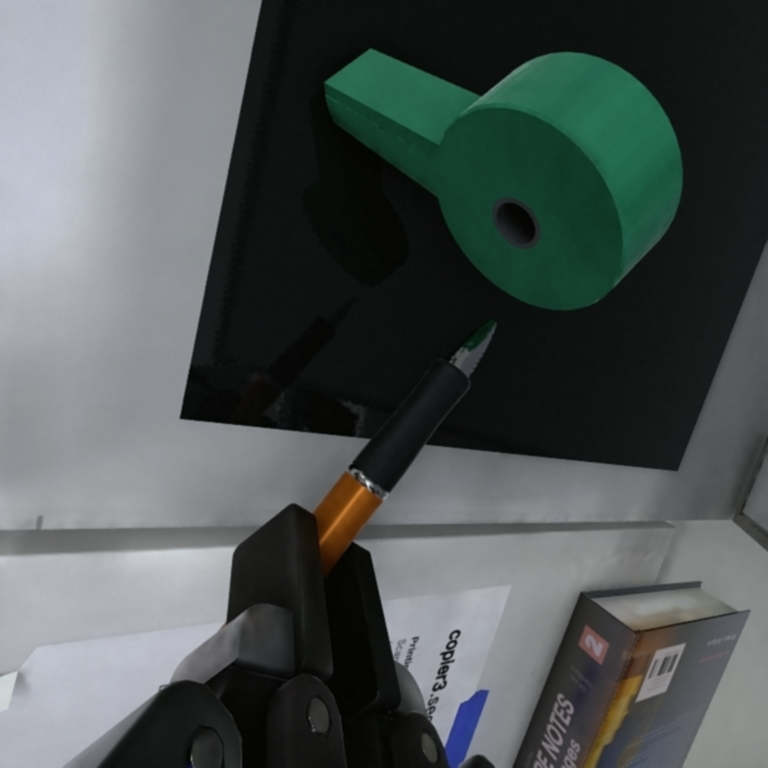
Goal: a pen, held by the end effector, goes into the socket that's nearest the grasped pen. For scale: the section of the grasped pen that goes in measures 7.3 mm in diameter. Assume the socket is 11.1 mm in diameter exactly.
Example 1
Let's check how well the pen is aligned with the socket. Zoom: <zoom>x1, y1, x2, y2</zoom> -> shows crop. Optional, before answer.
<zoom>340, 120, 670, 450</zoom>
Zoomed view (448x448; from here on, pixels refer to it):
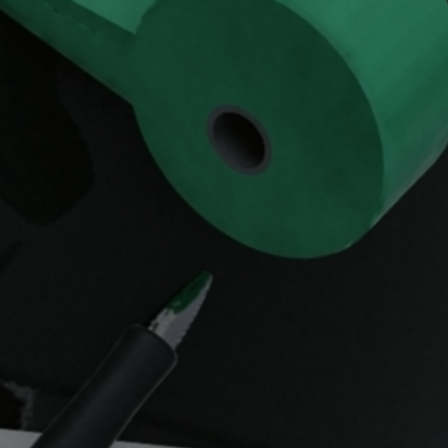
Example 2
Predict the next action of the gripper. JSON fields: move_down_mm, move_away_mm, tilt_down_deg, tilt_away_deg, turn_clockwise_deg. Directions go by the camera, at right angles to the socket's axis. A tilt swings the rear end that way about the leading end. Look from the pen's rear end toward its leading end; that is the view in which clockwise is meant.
{"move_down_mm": -14.1, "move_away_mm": -18.2, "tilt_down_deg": -7, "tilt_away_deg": -1, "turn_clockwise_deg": 0}
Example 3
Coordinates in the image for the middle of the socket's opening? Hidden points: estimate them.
(238, 141)
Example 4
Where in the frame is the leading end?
(207, 274)
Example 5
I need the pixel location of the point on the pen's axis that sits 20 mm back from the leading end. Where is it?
(148, 350)
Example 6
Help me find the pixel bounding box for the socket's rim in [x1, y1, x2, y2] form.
[213, 112, 265, 168]
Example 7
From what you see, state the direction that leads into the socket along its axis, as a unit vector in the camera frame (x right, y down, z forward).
[0.71, -0.68, 0.19]
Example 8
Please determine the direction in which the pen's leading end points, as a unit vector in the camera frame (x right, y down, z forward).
[0.62, -0.76, 0.17]
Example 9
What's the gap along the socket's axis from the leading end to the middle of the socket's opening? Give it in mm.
12 mm
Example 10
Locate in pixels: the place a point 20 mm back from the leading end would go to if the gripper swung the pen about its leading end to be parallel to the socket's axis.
(139, 341)
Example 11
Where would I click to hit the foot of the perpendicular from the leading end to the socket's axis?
(191, 184)
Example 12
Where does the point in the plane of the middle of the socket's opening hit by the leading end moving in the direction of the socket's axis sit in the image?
(247, 236)
